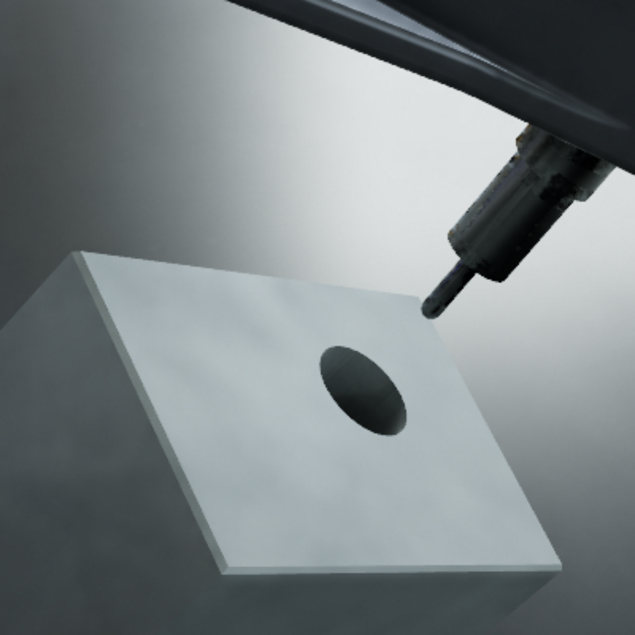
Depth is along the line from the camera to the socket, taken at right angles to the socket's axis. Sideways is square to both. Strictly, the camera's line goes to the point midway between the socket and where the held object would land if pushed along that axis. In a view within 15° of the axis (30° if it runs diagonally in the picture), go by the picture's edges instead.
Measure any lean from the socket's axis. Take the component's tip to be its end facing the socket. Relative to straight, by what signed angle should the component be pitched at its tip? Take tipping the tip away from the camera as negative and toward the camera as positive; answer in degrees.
-5°

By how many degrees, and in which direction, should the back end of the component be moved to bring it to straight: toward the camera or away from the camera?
5°, toward the camera

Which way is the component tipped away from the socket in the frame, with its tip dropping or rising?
dropping

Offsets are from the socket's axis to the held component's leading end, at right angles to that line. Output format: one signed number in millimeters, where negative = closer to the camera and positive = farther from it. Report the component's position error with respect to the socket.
-1

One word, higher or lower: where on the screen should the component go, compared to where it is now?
lower
